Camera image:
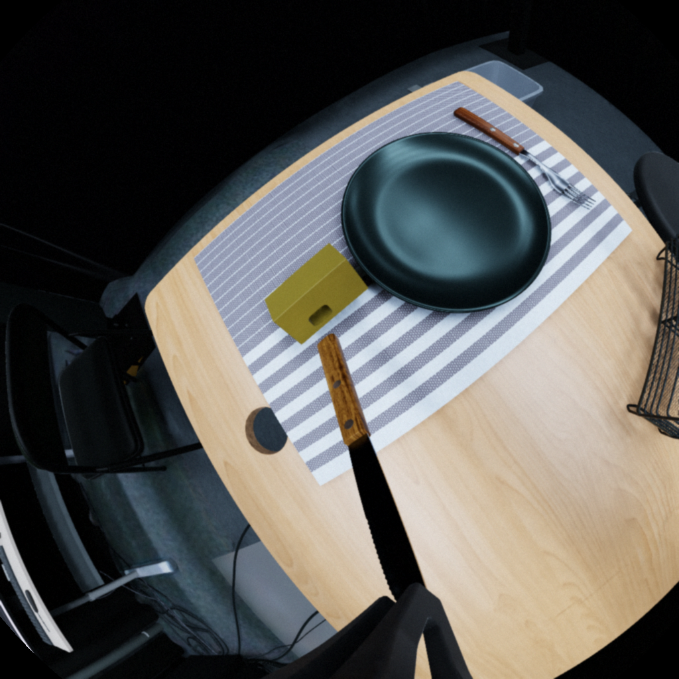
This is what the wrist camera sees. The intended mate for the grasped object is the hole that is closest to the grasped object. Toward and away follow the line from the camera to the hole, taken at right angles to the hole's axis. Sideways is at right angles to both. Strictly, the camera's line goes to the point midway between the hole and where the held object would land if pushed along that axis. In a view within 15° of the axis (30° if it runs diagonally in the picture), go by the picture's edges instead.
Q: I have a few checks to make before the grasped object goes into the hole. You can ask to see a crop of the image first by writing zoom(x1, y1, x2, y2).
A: zoom(270, 290, 400, 420)
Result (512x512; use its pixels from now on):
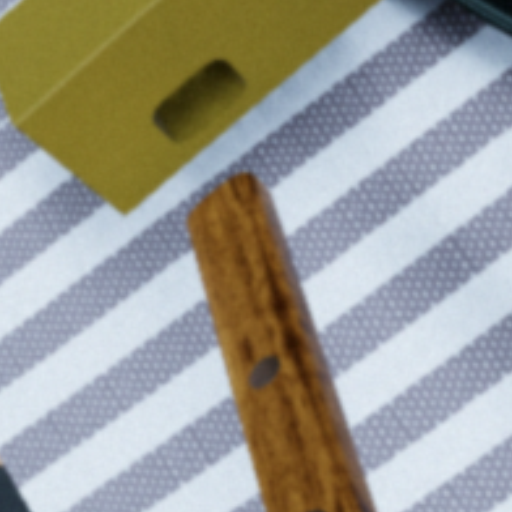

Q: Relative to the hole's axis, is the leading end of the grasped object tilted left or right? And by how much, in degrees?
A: right, 7°

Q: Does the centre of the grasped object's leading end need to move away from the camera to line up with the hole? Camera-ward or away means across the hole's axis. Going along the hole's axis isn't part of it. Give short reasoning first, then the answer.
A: Leading end at [225, 200], hole at [199, 101]
Gap along the axis ≈ 21.7 mm
Pushed straight in, it lands at [188, 139]
Its miss has a component of 26.2 px away from the camera
Scale that way ≈ 3.76 px/mm
Offset = 26.2 / 3.76 = 7.0 mm
Answer: no

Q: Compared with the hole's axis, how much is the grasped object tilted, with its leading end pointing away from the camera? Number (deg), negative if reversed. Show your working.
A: If it were straight, the grasped object would be seen about 43° from end-on
It's seen about 32° from end-on
Its back end leans 43 - 32 = 11° towards the camera, so its leading end points away from the camera
Answer: +11

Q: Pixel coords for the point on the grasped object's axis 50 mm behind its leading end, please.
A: [276, 360]

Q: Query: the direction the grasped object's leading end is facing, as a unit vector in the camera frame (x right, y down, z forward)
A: [-0.19, -0.51, 0.84]

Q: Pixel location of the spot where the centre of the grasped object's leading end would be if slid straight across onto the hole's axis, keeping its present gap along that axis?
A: [238, 161]
